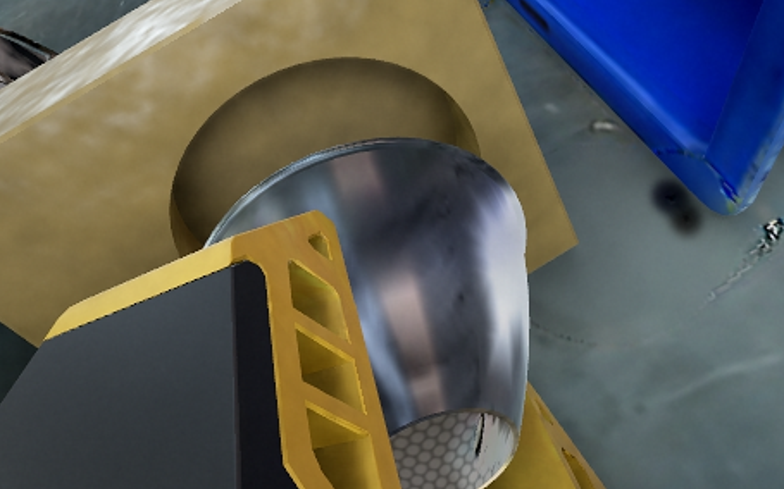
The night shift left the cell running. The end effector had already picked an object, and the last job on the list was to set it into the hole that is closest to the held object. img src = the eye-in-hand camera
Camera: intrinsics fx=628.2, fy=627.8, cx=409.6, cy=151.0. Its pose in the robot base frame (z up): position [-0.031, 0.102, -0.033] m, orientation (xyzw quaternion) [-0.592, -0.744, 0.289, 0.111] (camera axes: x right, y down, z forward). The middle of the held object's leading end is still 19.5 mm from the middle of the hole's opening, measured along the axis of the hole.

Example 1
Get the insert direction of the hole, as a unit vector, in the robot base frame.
[-0.72, -0.60, -0.34]

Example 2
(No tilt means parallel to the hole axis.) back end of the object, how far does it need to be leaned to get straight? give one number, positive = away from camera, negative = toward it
-3°

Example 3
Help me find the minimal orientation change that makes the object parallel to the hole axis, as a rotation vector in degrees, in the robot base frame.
[2, -3, 2]

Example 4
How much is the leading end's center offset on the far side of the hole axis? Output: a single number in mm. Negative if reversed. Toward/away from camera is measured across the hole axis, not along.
8.4

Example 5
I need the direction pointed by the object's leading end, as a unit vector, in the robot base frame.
[-0.76, -0.58, -0.29]

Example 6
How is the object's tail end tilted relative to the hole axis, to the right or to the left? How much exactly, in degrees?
Left, 2°

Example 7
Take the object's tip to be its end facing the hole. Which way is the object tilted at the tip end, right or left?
Right
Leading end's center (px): [370, 279]
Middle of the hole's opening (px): [337, 205]
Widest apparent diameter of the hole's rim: 320 px
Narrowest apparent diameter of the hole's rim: 257 px
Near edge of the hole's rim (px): [283, 68]
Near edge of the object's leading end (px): [319, 150]
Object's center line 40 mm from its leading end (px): [424, 440]
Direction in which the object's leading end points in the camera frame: [-0.29, -0.54, 0.79]
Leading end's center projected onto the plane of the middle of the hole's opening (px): [350, 229]
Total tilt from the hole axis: 4°
